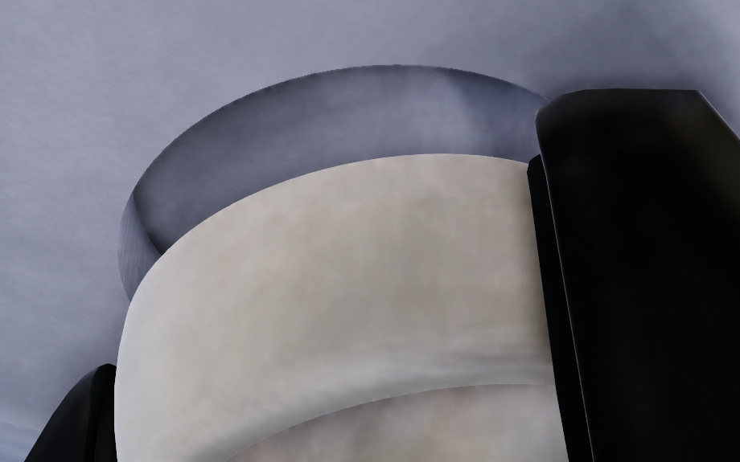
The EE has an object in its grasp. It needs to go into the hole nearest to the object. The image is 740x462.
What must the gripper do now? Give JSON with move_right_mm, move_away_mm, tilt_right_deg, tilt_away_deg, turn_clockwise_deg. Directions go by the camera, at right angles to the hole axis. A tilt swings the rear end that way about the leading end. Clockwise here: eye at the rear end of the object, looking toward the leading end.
{"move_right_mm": 0.1, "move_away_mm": 0.0, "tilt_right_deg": -5, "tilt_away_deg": -8, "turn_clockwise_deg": 0}
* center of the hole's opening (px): (379, 271)
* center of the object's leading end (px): (381, 307)
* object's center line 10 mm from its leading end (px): (403, 419)
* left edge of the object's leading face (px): (134, 349)
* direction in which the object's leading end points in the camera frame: [-0.15, -0.79, 0.59]
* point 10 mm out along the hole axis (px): (388, 369)
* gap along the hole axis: 3.9 mm
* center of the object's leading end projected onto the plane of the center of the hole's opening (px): (377, 271)
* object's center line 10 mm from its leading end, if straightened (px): (390, 412)
